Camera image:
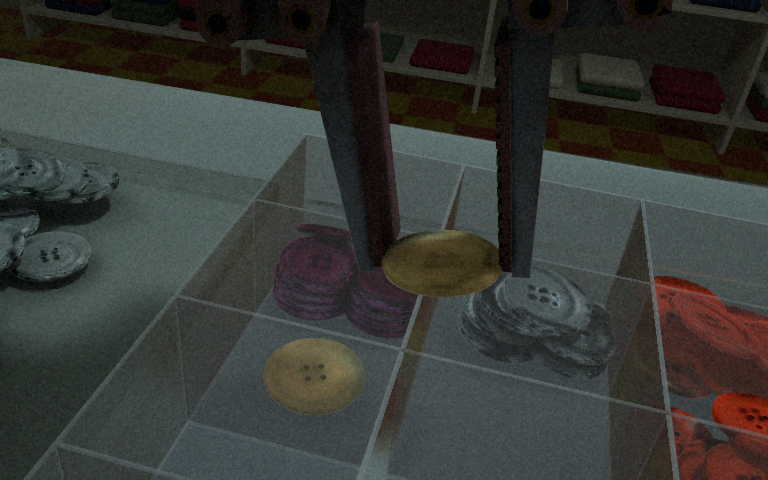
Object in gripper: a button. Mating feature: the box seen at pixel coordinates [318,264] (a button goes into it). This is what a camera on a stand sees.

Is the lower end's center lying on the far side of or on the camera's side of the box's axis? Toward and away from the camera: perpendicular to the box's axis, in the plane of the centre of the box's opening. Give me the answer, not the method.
camera's side

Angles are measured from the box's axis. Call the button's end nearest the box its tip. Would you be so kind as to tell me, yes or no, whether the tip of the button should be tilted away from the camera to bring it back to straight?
Yes

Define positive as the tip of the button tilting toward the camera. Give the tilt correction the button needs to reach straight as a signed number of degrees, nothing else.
-6

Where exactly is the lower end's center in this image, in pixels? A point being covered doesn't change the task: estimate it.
(442, 267)

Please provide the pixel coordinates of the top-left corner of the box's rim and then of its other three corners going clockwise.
(254, 200), (437, 239), (401, 347), (178, 294)

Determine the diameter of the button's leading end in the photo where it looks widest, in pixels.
119

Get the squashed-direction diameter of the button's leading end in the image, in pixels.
60

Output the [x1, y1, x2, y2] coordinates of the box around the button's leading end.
[382, 239, 502, 299]

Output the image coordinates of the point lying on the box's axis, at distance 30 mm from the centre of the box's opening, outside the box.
(323, 163)

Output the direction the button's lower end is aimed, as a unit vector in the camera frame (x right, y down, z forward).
[0.04, 0.88, 0.47]

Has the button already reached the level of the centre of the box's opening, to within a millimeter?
no

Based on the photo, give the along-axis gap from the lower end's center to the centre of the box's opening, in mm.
8

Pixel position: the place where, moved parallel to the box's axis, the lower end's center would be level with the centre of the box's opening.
(437, 291)
